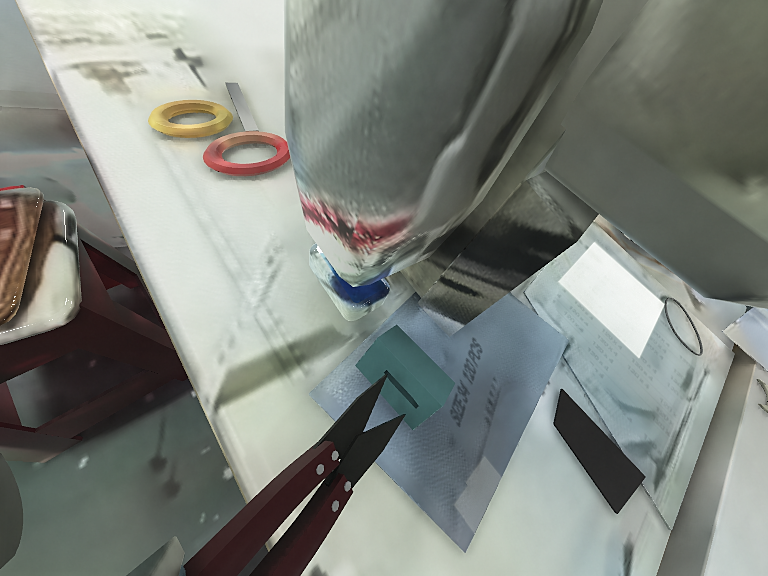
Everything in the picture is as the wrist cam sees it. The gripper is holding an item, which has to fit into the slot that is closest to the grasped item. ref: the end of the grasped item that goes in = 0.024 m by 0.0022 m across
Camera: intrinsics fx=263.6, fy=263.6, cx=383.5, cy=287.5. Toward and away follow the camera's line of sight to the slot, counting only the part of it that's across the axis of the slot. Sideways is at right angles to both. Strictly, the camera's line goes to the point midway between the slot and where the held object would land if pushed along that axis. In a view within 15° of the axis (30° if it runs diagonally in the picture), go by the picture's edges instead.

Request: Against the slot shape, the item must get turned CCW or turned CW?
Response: CCW

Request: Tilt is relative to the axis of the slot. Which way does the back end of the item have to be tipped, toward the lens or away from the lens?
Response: Toward the lens

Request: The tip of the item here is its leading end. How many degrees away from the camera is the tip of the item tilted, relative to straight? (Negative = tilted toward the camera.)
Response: -5°

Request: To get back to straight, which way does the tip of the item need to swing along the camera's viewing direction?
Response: Away from the camera

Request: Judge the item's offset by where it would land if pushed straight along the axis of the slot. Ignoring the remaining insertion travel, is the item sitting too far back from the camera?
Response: No.

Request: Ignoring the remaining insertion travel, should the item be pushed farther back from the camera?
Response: Yes.

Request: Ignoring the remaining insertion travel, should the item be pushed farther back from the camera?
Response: Yes.
